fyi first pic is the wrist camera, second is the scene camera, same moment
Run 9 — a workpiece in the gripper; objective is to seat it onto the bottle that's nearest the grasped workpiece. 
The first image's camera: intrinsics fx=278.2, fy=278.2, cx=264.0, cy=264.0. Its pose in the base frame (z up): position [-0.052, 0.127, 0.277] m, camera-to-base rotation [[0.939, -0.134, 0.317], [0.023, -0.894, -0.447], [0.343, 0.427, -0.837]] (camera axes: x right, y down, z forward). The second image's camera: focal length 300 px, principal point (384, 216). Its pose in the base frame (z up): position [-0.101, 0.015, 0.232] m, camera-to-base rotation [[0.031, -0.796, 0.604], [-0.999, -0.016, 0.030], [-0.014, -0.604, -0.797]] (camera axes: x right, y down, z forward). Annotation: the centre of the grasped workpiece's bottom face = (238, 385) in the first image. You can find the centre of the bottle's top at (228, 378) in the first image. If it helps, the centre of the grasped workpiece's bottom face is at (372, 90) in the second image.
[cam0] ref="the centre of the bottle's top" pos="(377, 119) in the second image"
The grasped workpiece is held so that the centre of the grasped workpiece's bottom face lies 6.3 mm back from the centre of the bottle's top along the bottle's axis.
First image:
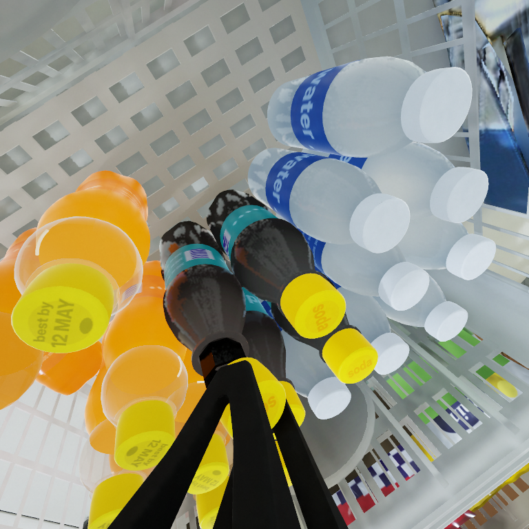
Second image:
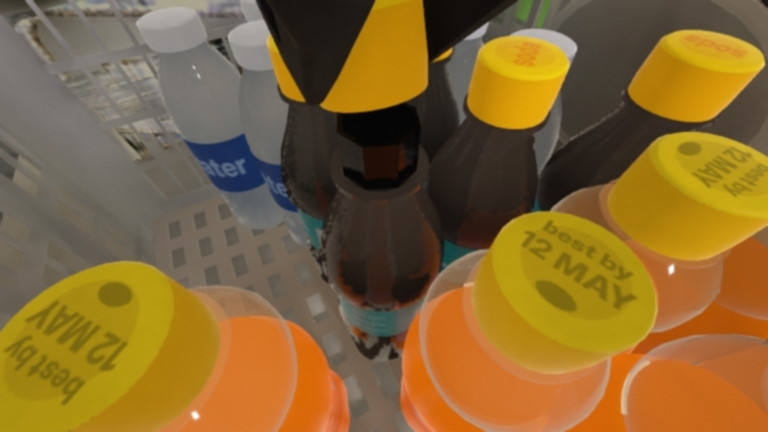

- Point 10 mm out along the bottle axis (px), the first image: (233, 395)
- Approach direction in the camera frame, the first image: [-0.34, -0.43, 0.84]
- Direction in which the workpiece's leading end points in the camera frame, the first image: [-0.54, -0.25, 0.80]
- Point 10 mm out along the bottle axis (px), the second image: (376, 83)
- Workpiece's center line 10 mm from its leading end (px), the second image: (364, 46)
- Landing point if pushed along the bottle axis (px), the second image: (373, 112)
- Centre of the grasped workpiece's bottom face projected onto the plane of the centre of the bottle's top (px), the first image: (234, 374)

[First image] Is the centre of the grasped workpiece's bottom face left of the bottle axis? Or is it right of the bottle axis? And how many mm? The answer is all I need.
Right, 3 mm

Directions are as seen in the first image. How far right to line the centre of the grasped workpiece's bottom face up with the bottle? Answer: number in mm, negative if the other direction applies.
-3

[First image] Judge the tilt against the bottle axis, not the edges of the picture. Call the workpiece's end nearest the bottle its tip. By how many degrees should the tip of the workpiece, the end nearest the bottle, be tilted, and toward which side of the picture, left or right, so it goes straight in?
14.1° to the right

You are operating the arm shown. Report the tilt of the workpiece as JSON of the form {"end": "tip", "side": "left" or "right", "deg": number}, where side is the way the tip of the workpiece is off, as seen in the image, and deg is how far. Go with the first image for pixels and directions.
{"end": "tip", "side": "left", "deg": 14.1}

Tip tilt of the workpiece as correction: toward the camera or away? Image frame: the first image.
As correction, the tip should be tilted 6.5° toward the camera.

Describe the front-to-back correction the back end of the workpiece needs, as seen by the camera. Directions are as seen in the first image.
Leaning away from the camera

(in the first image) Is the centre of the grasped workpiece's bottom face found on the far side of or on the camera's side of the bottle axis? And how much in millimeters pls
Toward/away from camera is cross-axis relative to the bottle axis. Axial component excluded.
Camera's side, 1 mm

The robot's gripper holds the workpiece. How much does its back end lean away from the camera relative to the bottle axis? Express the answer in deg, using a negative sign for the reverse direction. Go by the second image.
13.4
